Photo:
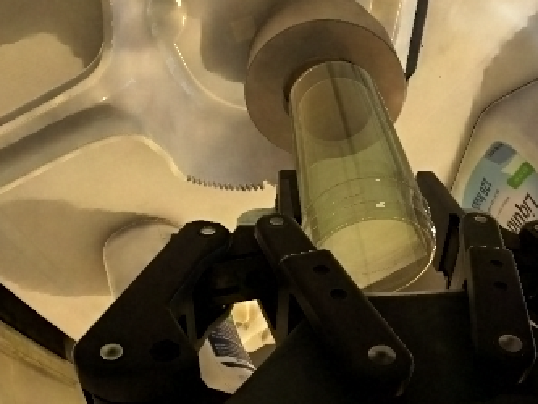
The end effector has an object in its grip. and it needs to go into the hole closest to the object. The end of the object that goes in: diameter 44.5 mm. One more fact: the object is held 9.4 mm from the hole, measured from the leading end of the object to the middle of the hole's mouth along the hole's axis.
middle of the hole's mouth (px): (325, 96)
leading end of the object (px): (333, 100)
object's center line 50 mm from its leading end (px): (349, 163)
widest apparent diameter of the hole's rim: 89 px
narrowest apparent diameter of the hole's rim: 76 px
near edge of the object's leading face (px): (329, 60)
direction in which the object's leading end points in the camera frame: [0.00, -0.59, 0.81]
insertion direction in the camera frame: [0.06, -0.62, 0.78]
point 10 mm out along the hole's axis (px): (326, 106)
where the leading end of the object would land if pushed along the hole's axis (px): (332, 91)
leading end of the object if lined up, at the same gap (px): (326, 105)
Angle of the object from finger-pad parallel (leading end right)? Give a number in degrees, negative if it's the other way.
-1
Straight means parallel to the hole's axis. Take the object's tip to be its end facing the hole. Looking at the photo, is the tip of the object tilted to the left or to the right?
To the left.
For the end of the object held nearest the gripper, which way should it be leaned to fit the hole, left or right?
left
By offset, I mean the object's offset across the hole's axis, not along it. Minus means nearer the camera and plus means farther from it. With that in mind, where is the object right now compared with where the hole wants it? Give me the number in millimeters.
-2 mm
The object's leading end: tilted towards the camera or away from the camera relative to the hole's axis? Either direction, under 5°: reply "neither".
neither
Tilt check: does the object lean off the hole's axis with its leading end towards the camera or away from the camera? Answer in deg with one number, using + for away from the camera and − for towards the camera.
+1
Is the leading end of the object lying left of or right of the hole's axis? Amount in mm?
right, 4 mm
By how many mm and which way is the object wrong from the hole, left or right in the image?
4 mm right
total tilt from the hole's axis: 4°
